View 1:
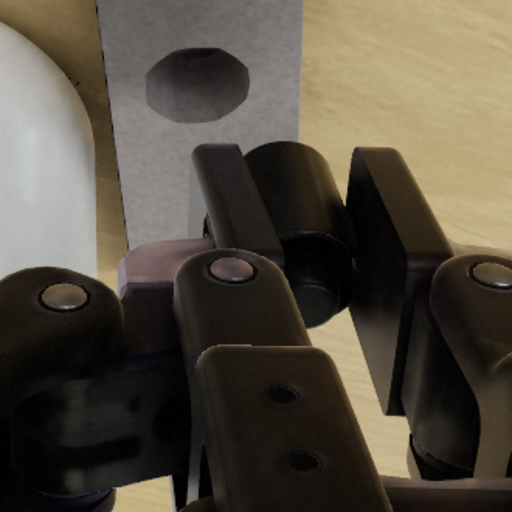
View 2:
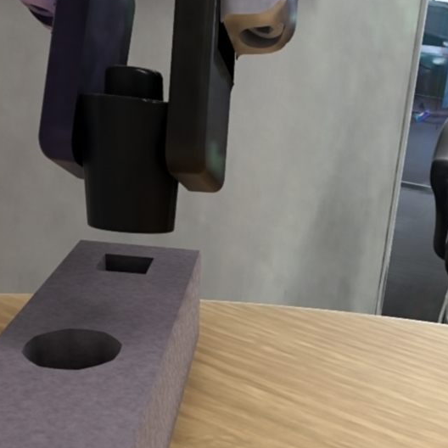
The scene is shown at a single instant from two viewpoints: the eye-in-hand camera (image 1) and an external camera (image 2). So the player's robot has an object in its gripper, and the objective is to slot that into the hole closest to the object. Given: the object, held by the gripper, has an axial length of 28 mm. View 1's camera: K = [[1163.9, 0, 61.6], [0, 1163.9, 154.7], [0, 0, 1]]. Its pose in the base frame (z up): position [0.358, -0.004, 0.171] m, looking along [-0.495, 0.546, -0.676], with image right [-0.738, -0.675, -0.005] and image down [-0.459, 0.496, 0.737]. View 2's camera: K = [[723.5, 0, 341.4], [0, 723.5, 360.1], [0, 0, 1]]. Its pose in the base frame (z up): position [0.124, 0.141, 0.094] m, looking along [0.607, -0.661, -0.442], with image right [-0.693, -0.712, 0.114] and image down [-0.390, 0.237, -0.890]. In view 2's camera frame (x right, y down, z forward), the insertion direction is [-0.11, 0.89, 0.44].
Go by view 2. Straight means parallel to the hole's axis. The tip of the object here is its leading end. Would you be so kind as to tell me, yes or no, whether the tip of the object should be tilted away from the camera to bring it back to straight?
Yes

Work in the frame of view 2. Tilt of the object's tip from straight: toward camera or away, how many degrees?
Toward, 11°

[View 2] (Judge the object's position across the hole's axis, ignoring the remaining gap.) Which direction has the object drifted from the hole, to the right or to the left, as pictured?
It has drifted to the right.

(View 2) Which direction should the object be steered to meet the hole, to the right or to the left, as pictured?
It should be steered to the left.

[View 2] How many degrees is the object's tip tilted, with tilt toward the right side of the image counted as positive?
-2°
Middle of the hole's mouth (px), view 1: (196, 86)
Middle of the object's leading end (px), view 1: (279, 180)
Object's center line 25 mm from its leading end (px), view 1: (301, 292)
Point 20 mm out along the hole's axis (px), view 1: (205, 173)
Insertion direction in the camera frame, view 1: [0.00, -0.74, 0.68]
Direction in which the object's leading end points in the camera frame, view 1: [0.03, -0.60, 0.80]
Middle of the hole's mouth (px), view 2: (73, 348)
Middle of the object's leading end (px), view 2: (131, 228)
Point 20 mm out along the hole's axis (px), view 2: (67, 251)
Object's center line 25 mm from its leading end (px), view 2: (134, 86)
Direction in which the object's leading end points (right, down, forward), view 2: [-0.10, 0.96, 0.27]
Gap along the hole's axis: 25 mm
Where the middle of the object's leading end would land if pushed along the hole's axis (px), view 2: (133, 346)
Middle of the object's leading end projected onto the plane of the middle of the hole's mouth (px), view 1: (262, 70)

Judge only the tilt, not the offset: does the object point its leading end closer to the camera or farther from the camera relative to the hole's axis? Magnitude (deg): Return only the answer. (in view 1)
Farther, 11°

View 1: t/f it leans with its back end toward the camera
true
